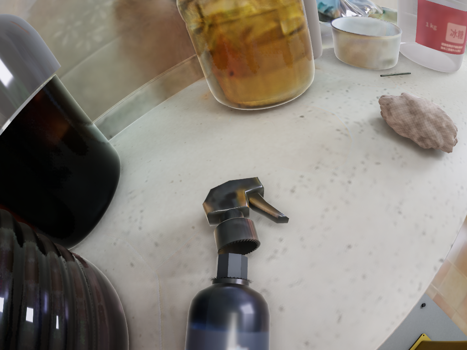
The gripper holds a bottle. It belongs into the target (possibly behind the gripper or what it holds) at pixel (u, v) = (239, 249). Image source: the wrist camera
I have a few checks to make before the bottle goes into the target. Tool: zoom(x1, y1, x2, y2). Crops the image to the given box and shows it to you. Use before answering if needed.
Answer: zoom(150, 190, 310, 350)
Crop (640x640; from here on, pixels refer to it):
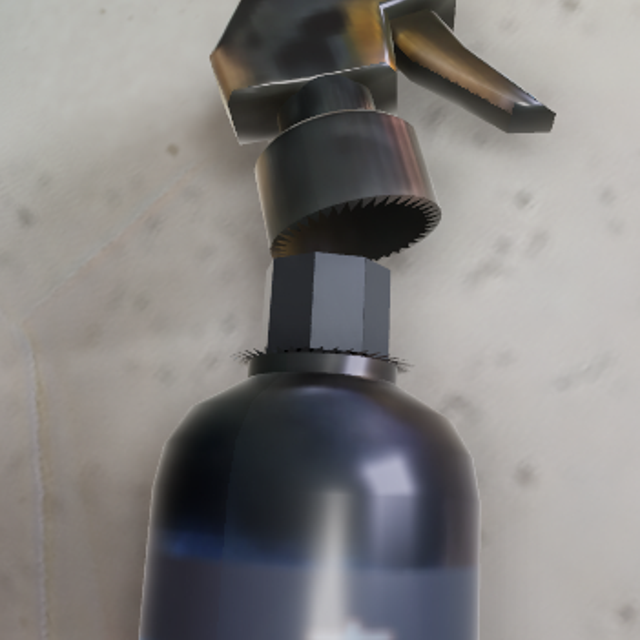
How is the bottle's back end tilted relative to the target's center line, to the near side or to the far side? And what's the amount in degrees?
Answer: 2.5° to the far side
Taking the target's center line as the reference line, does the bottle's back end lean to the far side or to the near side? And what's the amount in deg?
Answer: 2.5° to the far side
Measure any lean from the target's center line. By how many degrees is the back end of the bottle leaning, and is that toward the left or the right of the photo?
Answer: 15.0°, toward the left.
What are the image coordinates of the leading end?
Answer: [327, 271]
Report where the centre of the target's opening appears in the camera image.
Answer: [357, 237]
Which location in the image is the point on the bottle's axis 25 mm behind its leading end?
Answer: [320, 418]
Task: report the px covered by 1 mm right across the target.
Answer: 5.9
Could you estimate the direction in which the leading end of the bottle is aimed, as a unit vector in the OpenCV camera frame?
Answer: [0.04, -0.78, 0.62]
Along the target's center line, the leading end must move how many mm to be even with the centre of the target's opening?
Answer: 5.0 mm
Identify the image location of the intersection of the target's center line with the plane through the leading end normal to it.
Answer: [363, 263]
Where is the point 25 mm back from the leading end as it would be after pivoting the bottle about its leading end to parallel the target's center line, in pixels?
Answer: [361, 413]
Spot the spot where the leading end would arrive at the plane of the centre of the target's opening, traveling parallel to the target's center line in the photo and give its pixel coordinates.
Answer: [321, 244]
